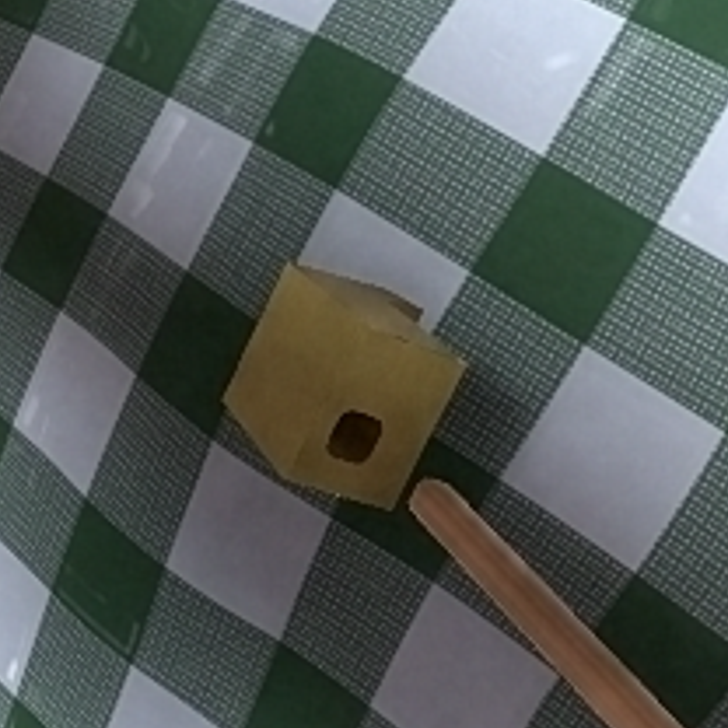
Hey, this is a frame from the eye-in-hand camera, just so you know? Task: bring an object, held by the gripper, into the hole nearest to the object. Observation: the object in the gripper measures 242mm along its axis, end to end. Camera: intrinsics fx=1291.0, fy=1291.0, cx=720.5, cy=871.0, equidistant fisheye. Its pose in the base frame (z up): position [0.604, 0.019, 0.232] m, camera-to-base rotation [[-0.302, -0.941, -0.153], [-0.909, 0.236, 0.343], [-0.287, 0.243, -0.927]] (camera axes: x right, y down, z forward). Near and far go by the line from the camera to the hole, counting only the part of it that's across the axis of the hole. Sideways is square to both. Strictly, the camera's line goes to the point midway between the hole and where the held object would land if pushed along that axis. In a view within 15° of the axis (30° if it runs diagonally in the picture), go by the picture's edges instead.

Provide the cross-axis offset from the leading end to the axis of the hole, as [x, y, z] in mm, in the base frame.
[1.4, 1.6, 3.7]
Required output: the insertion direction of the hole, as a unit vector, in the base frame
[0.66, 0.55, -0.50]
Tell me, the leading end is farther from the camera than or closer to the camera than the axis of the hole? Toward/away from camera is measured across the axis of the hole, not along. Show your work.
Leading end at [425, 492], hole at [354, 437]
Gap along the axis ≈ 20.8 mm
Pushed straight in, it lands at [376, 442]
Its miss has a component of 18.9 px farther from the camera
Scale that way ≈ 4.99 px/mm
Offset = 18.9 / 4.99 = 3.8 mm
So: Farther
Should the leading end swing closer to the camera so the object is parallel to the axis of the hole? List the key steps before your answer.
If it were straight, the object would be seen about 35° from end-on
It's seen about 47° from end-on
Its rear end leans 47 - 35 = 12° farther from the camera, so its leading end points closer to the camera
So: No
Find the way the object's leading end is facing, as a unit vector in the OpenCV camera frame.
[-0.63, -0.69, 0.36]
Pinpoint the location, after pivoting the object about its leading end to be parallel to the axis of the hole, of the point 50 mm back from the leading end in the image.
[581, 653]
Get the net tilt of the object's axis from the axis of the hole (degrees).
12°
